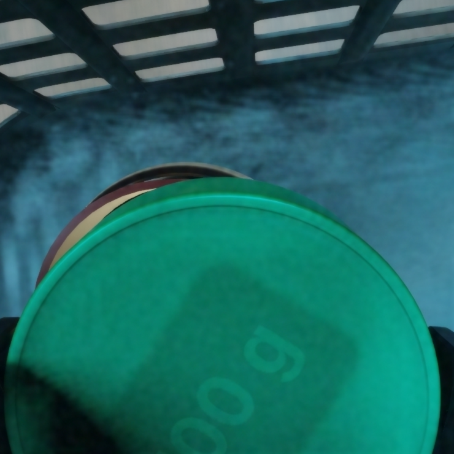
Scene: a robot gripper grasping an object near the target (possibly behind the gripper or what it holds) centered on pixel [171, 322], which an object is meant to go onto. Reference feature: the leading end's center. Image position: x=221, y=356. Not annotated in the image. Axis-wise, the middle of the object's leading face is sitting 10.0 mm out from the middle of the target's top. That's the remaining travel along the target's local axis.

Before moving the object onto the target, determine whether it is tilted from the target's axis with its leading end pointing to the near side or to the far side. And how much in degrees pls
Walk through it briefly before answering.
Leading end at x=221, y=356
10 mm back along its center line: x=221, y=381
If it were straight, that would be at x=217, y=377
The difference has a component of 2.8 px to the far side
At about 5.74 px/mm, that's 2.8 / 5.74 = 0.5 mm
Its back end leans asin(0.5 / 10) = 3° that way, so its leading end points to the near side
Answer: Near side, 3°

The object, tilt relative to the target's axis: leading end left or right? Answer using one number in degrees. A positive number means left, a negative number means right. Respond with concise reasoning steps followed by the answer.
Leading end at x=221, y=356
10 mm back along its center line: x=221, y=381
If it were straight, that would be at x=217, y=377
The difference has a component of 4.8 px right
At about 5.95 px/mm, that's 4.8 / 5.95 = 0.8 mm
Its back end leans asin(0.8 / 10) = 5° that way, so its leading end points left
Answer: 5

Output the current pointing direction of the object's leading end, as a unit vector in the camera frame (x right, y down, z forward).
[0.00, -0.15, 0.99]

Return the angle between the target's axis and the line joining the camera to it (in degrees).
18°

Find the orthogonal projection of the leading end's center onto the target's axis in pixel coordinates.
x=163, y=336

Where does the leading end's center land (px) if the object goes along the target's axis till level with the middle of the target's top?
x=224, y=340

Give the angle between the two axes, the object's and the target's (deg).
5°

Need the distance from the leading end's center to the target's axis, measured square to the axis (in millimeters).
11.5 mm
